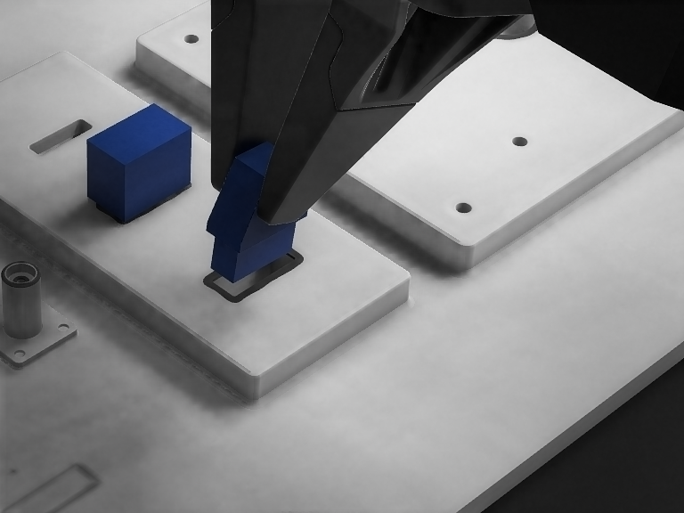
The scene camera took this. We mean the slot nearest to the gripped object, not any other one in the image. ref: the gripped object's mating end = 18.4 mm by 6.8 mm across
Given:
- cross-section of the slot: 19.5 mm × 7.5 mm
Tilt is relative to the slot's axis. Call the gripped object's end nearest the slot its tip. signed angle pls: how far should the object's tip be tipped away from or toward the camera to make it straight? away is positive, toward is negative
+2.1°

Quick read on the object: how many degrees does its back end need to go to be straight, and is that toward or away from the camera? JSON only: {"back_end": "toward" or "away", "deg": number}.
{"back_end": "toward", "deg": 2.1}

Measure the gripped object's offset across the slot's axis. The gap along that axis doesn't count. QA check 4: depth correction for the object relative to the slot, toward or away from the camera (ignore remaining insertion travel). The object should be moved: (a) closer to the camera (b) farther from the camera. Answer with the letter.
b

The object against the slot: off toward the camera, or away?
toward the camera

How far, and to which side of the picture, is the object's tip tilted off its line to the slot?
4.8° to the left

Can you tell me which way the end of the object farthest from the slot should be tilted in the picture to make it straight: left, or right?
Left

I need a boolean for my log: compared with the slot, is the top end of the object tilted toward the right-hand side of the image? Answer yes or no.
yes

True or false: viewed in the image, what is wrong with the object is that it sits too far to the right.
False

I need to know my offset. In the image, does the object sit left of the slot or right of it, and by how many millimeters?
Left of it, 1 mm
